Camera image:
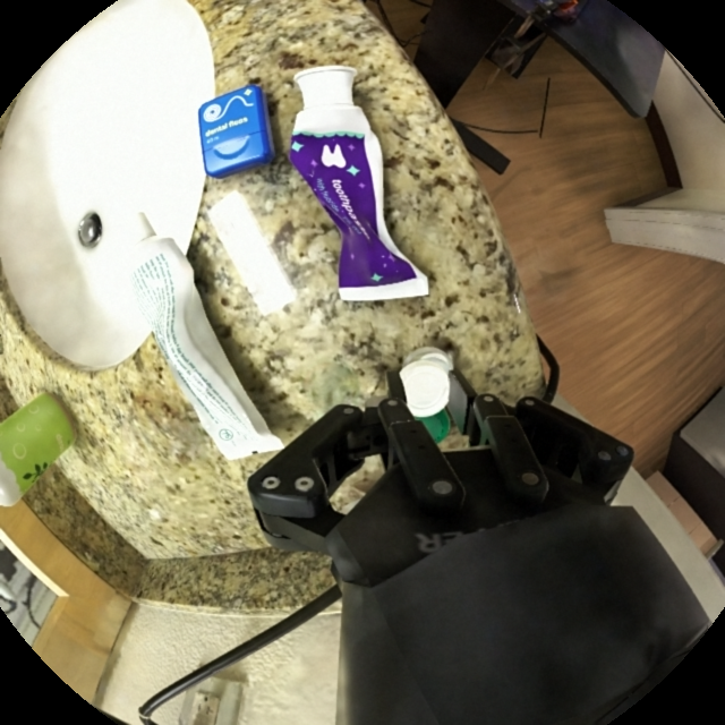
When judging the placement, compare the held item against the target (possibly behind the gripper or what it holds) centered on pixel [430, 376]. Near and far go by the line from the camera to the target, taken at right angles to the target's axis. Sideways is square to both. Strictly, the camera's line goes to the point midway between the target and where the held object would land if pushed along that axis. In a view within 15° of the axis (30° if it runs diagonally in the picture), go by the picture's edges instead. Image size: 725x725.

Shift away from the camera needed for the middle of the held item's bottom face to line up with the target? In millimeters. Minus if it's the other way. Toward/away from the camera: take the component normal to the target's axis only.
0.0
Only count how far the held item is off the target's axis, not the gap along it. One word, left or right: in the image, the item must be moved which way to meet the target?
right
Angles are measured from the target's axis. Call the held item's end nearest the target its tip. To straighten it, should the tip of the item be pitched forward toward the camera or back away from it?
The tip should be pitched forward toward the camera.
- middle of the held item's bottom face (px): [422, 386]
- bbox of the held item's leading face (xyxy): [394, 360, 448, 411]
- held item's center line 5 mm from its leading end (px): [423, 390]
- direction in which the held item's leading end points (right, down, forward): [0.02, -0.31, 0.95]
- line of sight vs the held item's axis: 25 degrees
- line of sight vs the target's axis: 28 degrees
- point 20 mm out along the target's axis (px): [437, 392]
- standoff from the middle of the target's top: 7.8 mm
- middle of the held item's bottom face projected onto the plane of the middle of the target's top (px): [419, 380]
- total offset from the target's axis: 6.8 mm
